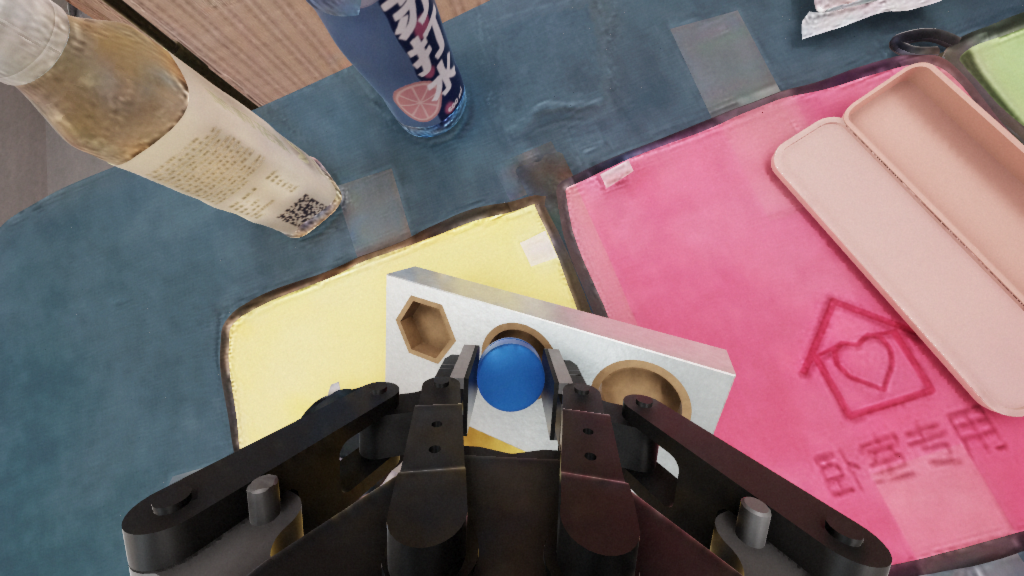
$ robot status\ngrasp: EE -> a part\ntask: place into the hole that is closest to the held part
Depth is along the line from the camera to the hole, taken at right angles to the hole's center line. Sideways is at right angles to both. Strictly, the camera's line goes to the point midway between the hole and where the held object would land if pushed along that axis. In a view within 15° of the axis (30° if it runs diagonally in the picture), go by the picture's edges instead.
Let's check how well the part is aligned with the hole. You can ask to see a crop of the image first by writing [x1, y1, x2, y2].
[450, 300, 580, 430]
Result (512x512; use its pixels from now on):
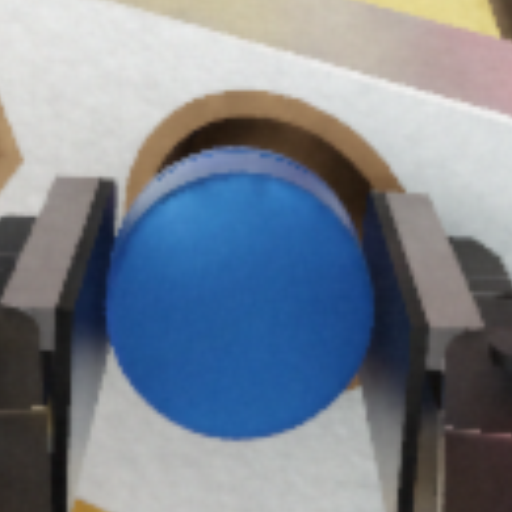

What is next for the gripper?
Tilt the part's rear end 9° left and 27° to the far side, pivoting on its leading end. Then slide it straight in.
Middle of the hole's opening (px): [268, 246]
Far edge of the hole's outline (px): [194, 326]
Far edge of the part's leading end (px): [159, 371]
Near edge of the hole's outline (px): [349, 158]
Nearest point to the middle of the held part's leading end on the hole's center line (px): [241, 276]
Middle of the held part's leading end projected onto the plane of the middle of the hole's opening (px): [264, 242]
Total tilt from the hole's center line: 29°
